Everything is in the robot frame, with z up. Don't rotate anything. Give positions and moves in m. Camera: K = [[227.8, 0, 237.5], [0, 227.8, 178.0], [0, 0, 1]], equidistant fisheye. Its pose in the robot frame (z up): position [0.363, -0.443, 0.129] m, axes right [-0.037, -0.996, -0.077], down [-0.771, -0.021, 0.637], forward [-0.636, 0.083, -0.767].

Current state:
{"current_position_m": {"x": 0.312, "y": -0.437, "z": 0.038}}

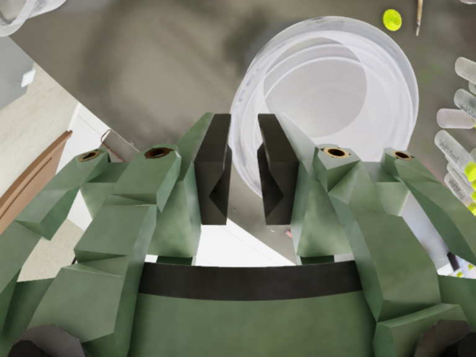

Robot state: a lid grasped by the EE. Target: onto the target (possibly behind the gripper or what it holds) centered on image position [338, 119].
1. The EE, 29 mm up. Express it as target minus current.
{"x": 0.000, "y": 0.000, "z": 0.029}
